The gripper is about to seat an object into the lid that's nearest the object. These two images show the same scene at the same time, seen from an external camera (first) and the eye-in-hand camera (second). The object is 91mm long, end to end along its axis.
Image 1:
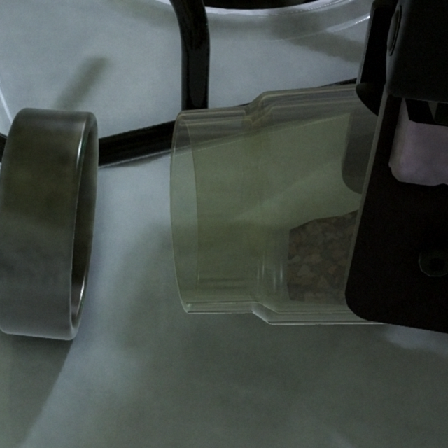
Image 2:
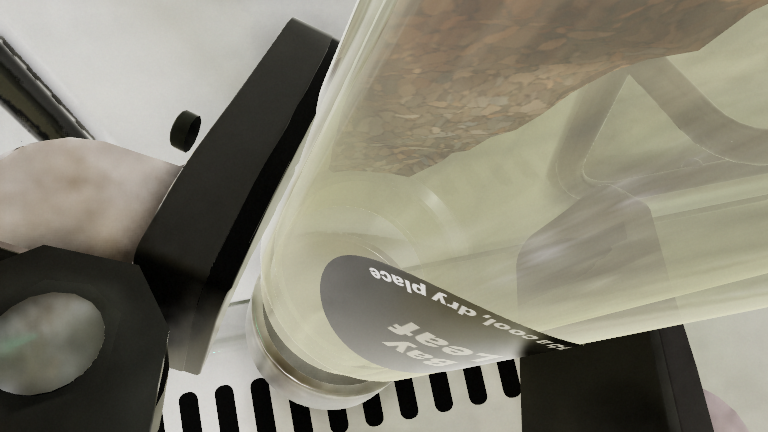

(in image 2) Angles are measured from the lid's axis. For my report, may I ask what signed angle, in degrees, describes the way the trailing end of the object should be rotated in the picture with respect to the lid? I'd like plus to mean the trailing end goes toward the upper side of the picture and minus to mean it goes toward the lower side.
+11°

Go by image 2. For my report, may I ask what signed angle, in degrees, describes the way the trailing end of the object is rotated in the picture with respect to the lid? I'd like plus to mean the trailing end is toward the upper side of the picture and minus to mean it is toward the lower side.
-11°

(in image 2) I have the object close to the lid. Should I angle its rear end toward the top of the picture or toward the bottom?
Top

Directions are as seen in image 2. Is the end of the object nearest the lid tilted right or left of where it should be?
left

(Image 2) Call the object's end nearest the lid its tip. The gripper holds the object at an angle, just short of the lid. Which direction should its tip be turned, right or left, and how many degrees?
Right, 2 degrees

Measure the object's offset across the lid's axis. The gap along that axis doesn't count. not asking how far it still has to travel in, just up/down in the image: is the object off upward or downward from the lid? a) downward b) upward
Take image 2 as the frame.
a

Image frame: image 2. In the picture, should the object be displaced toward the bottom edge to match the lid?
No

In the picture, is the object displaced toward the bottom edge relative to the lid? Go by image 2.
Yes

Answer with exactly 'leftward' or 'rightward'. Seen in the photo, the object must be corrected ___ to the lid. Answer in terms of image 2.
rightward

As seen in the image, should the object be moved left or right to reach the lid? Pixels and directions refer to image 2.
Right
